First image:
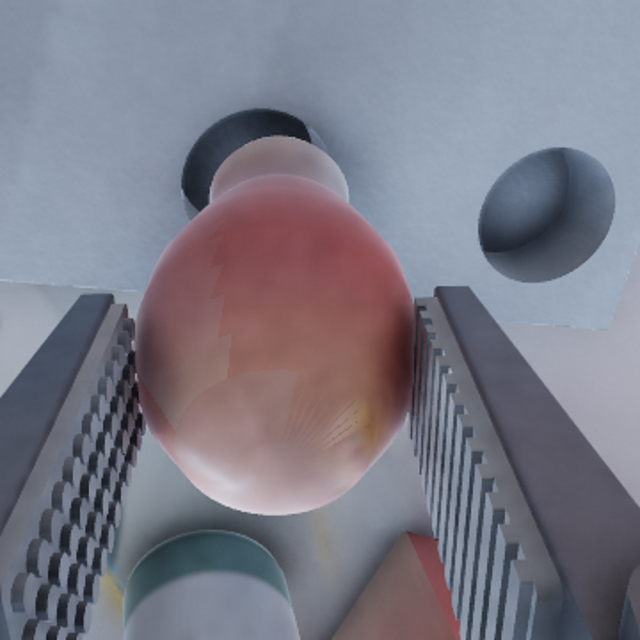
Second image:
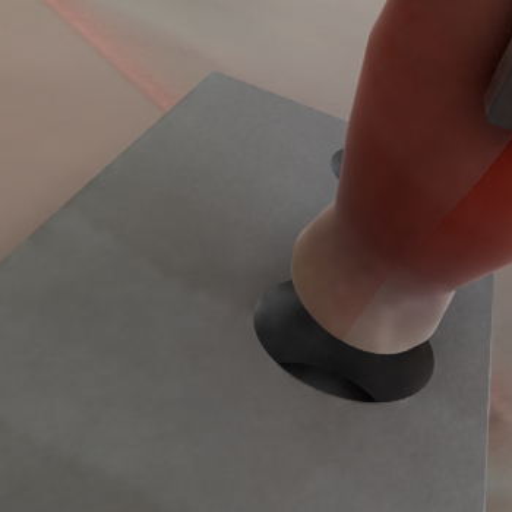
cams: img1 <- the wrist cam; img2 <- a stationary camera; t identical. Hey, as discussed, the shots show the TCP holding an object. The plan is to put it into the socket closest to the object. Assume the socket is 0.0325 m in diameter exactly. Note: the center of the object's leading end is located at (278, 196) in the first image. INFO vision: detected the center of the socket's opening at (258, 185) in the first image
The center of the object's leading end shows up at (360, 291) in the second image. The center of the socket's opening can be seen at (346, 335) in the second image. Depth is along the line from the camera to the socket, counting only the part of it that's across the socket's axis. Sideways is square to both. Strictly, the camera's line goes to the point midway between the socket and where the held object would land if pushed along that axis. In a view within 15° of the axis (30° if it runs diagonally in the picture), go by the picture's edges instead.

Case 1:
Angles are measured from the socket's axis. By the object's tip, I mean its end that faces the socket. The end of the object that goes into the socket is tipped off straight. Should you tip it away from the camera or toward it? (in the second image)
toward
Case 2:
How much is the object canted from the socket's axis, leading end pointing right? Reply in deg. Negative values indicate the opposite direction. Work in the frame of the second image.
-12
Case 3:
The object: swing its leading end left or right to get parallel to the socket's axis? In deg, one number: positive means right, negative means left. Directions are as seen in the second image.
12
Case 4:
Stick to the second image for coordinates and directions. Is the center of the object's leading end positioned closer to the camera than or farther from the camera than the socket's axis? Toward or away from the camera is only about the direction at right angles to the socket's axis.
farther
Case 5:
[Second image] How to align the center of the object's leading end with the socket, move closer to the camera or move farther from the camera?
closer
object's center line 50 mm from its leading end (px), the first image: (277, 347)
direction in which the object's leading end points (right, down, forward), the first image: [0.04, -0.57, 0.82]
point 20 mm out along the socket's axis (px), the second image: (384, 239)
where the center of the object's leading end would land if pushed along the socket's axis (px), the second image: (347, 324)
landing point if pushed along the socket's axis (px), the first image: (272, 186)
